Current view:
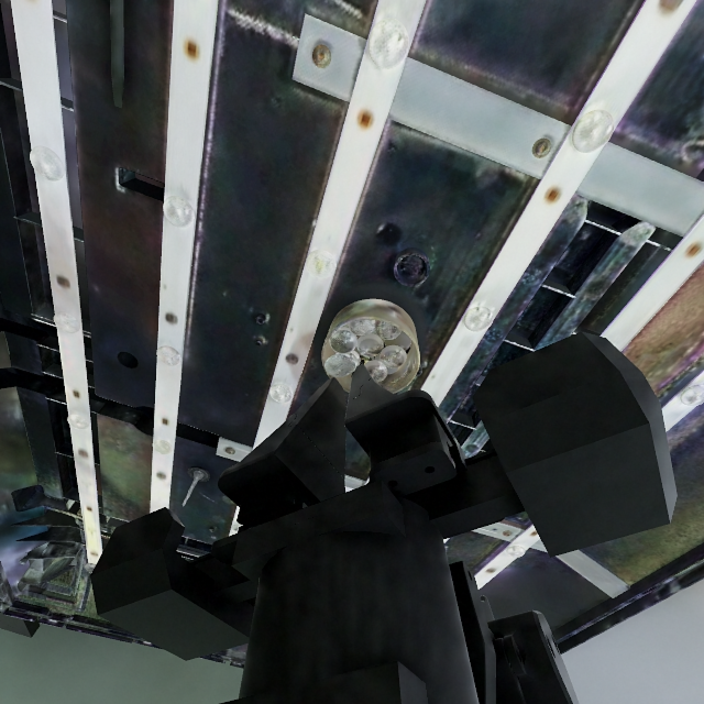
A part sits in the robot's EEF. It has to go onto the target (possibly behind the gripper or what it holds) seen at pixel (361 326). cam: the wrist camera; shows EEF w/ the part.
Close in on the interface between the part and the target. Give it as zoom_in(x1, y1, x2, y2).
zoom_in(300, 280, 420, 400)
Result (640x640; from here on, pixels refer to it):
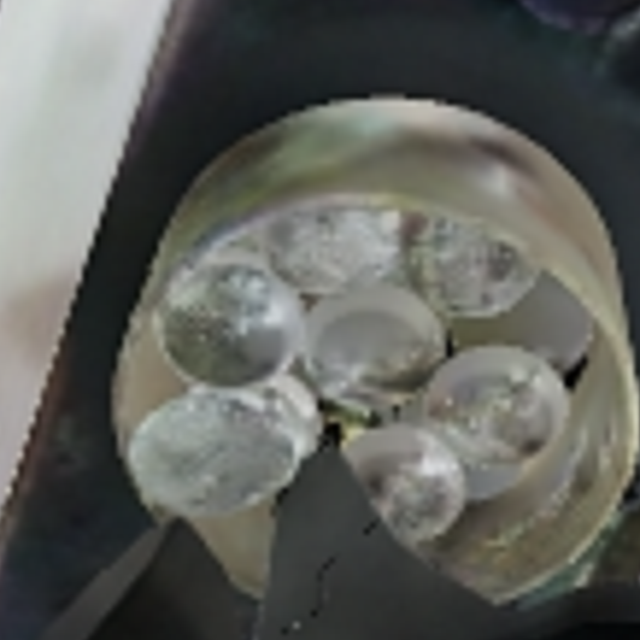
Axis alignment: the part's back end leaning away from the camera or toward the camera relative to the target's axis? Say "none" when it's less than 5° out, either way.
away
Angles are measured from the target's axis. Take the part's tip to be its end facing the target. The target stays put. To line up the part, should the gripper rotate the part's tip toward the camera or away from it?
Rotate the tip 10° away from the camera.
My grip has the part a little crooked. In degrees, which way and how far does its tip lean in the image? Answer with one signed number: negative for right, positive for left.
14°
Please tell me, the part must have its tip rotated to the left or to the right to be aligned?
To the right.
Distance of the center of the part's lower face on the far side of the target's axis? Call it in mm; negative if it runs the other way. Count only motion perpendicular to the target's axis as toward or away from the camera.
6.5
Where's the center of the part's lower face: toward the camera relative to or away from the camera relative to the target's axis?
away
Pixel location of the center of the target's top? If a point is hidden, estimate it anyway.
(325, 247)
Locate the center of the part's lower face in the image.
(211, 445)
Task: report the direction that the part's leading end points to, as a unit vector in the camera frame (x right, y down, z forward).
[-0.13, -0.72, 0.68]
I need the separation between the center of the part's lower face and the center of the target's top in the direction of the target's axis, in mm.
28.0 mm
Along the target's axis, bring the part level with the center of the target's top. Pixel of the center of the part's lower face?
(244, 287)
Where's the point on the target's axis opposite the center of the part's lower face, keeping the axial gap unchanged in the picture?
(301, 404)
